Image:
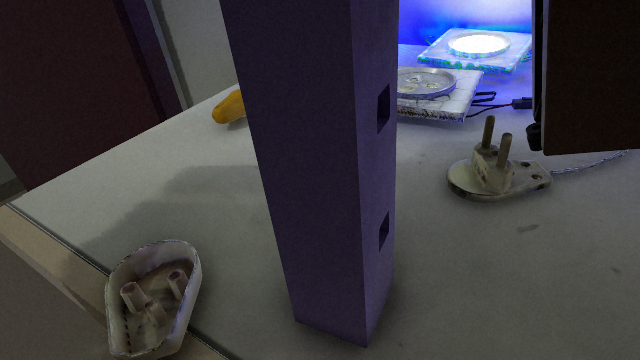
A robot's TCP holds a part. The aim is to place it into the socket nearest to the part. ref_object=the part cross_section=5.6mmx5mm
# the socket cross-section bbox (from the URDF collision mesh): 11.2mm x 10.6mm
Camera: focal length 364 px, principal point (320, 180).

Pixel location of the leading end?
(527, 139)
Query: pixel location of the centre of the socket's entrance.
(383, 108)
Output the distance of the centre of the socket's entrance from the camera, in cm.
10.0 cm
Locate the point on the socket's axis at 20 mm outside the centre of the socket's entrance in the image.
(463, 116)
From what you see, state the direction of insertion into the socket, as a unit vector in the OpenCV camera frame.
[-0.89, -0.18, 0.41]
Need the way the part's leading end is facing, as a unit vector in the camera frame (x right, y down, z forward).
[-0.82, 0.24, 0.52]
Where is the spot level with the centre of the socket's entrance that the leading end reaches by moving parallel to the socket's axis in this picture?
(386, 123)
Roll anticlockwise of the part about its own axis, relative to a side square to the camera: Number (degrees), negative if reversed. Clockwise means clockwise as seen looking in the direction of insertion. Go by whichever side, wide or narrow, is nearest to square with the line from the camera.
+32
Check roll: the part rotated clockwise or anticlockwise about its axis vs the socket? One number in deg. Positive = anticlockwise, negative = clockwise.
+4
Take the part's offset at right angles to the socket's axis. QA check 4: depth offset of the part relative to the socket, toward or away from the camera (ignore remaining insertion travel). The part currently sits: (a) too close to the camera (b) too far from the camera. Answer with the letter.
b
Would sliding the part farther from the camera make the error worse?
Yes
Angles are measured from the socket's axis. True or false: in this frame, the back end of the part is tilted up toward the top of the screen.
True
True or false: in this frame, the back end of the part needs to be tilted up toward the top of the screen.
False
